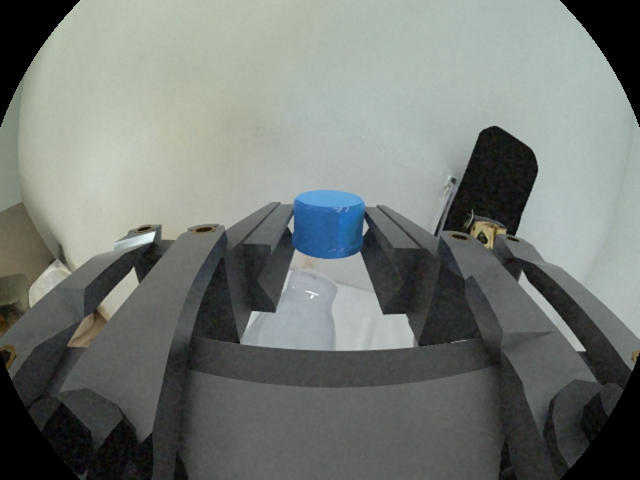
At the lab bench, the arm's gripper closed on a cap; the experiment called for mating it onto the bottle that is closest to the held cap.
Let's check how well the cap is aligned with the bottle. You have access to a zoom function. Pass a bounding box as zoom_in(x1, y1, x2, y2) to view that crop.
zoom_in(200, 130, 370, 300)
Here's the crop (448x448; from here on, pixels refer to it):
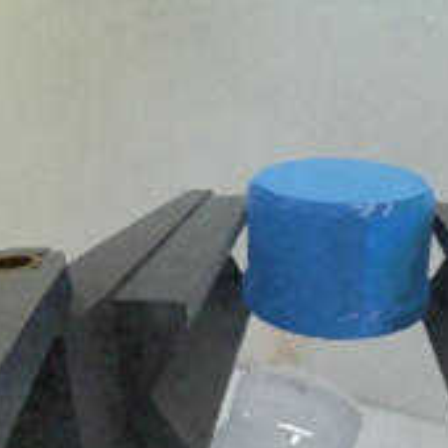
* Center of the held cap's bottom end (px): (336, 293)

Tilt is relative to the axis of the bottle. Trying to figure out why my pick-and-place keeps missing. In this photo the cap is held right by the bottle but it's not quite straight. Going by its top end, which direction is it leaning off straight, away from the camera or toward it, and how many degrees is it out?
Toward the camera, 3°
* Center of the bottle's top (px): (300, 402)

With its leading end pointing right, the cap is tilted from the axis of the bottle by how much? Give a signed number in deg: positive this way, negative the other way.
15

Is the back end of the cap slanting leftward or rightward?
It slants leftward.

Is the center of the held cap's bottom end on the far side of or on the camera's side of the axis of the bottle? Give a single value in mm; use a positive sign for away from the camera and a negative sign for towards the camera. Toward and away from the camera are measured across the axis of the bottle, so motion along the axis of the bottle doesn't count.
-0.6
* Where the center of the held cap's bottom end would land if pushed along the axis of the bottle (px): (298, 404)
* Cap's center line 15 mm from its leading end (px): (340, 212)
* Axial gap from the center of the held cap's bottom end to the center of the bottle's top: 24.7 mm
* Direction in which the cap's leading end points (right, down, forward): [-0.03, 0.90, 0.43]
